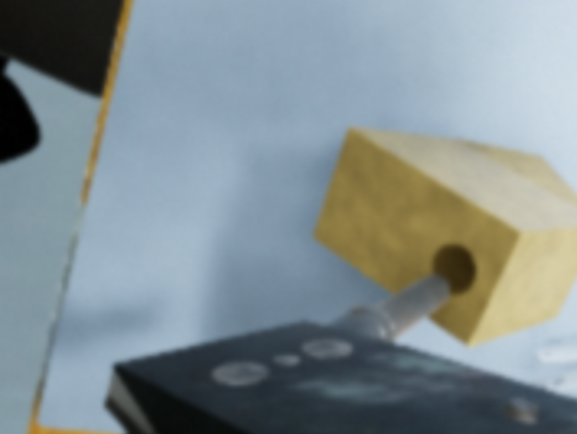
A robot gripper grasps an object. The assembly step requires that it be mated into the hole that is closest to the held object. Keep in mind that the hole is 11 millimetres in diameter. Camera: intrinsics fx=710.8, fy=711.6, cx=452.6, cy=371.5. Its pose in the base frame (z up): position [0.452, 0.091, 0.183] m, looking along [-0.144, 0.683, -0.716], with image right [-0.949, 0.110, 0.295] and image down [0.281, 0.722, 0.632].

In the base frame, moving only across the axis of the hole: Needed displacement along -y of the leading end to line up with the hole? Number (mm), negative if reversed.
2.5
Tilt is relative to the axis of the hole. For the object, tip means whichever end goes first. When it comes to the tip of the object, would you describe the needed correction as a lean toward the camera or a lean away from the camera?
Toward
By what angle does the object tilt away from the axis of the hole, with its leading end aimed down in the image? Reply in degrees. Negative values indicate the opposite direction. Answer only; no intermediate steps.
-9
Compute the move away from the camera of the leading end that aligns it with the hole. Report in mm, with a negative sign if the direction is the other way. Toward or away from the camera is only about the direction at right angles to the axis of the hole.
0.4
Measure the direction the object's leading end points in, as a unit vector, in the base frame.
[-0.55, 0.39, -0.74]
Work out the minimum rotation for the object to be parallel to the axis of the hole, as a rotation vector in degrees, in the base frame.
[8, 12, 0]
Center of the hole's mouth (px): (453, 269)
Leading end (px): (436, 288)
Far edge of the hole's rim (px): (432, 273)
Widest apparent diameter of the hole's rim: 52 px
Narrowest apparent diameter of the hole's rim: 43 px
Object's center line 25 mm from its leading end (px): (383, 323)
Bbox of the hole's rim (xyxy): [432, 243, 475, 295]
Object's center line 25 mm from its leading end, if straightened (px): (357, 304)
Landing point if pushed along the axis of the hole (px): (457, 284)
